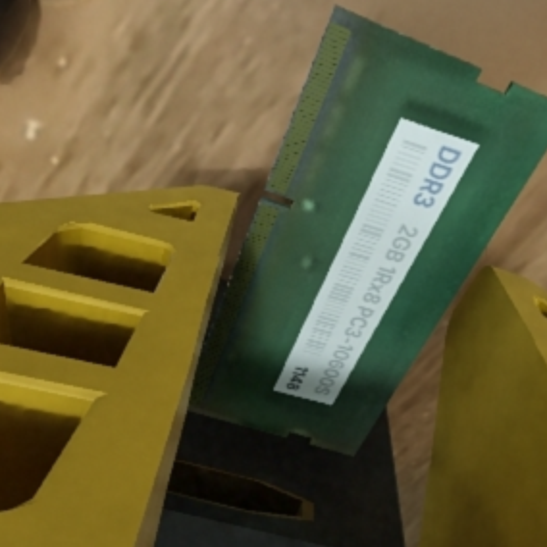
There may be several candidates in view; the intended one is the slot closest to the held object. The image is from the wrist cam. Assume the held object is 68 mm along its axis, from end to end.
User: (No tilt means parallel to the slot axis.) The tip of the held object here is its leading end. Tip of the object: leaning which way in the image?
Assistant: Left
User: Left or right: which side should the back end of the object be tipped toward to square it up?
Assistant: Left
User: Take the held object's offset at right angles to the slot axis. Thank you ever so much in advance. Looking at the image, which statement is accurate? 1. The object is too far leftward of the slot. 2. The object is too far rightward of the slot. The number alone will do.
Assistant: 2
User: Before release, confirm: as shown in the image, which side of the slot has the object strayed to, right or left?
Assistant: Right
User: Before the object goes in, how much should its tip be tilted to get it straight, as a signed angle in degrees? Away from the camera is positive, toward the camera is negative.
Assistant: -7°
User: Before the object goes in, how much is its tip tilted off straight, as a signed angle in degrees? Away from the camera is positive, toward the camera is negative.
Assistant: +7°
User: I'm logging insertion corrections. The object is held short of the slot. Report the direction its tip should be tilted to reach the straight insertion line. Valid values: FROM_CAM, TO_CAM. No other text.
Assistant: TO_CAM
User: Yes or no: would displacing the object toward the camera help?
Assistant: Yes
